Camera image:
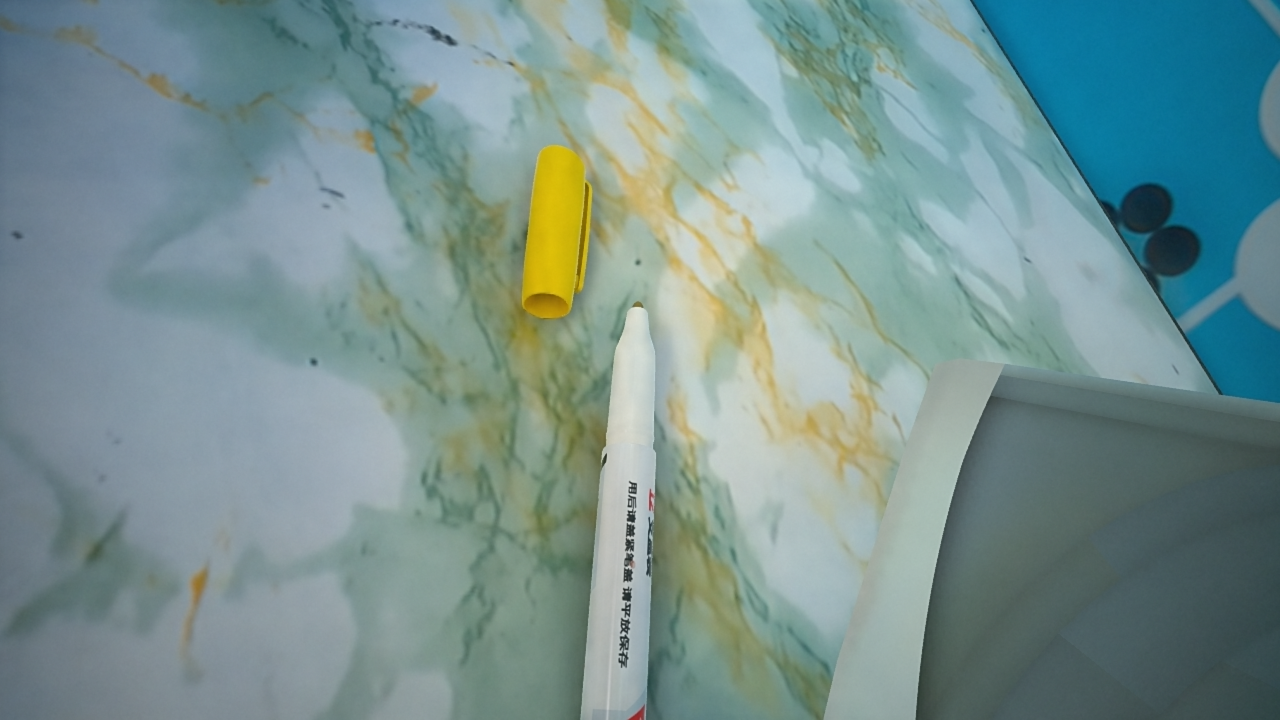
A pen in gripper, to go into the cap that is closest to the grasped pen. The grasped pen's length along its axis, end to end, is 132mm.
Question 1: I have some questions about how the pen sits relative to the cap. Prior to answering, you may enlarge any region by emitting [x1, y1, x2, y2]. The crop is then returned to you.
[440, 180, 830, 570]
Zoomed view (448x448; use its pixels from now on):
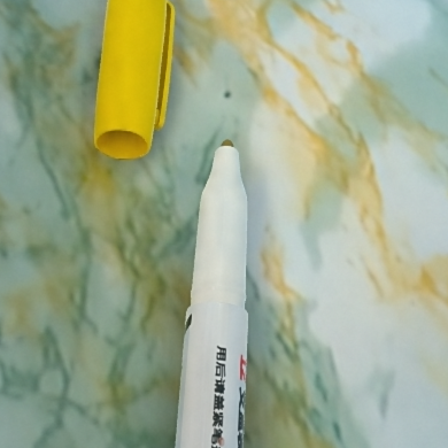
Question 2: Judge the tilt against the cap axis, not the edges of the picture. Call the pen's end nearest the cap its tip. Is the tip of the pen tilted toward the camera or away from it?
toward
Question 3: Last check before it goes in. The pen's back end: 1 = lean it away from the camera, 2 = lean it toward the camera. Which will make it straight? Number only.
2
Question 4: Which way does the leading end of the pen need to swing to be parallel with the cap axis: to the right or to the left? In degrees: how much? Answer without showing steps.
Left, 1°
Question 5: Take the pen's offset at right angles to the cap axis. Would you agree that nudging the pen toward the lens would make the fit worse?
Yes
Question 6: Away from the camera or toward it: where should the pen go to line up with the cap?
Away from it
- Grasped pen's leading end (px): (227, 139)
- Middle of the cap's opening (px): (122, 144)
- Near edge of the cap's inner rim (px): (122, 130)
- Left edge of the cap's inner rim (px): (97, 143)
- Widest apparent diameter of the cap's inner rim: 50 px
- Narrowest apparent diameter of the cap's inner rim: 27 px
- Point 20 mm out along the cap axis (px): (112, 240)
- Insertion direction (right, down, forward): [0.03, -0.87, 0.50]
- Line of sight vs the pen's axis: 58°
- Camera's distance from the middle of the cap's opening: 16.0 cm
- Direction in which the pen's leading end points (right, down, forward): [0.05, -0.89, 0.46]
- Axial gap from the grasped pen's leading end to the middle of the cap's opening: 2 mm
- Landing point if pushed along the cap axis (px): (228, 129)
